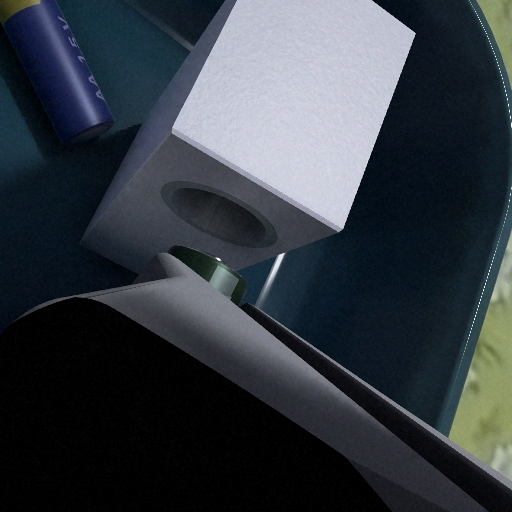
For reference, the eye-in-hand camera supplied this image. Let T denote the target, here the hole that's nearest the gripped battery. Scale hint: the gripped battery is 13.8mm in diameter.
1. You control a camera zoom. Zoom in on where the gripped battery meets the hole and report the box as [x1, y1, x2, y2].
[100, 90, 340, 330]
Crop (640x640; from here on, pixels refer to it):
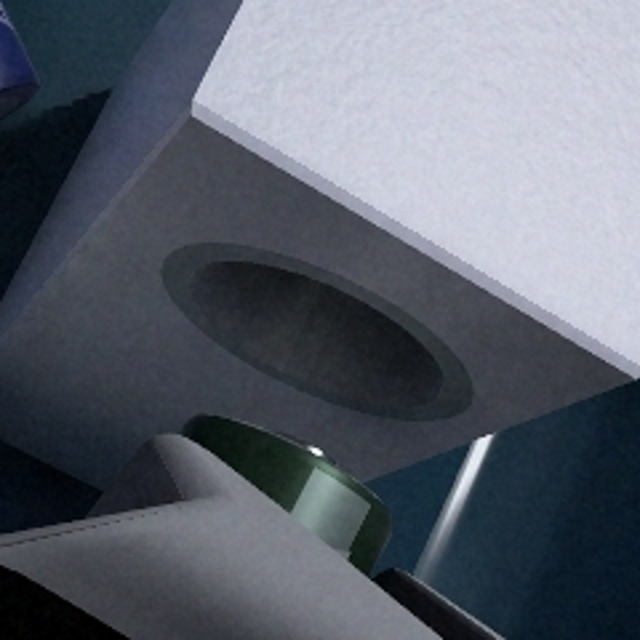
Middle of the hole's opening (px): (316, 337)
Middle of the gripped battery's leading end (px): (304, 447)
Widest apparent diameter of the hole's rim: 275 px
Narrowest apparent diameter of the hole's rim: 98 px
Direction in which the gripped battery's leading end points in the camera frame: [0.43, -0.86, 0.26]
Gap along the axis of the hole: 6.6 mm
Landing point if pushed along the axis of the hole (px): (346, 353)
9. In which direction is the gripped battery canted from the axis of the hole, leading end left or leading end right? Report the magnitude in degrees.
Right, 4 degrees
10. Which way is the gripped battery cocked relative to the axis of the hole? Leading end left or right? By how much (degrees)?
Right, 4 degrees
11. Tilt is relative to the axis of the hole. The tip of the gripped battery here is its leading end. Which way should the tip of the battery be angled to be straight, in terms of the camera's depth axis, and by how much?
Away from the camera, 4°
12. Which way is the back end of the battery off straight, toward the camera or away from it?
Away from the camera, by 4°.
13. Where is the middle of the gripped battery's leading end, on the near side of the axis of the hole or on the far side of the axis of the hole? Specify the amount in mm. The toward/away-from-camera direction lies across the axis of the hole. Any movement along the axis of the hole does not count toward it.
Far side, 0.3 mm
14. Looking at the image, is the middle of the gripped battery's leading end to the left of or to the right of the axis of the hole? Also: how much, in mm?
Right, 2.0 mm
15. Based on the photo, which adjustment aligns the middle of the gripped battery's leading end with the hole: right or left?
Left
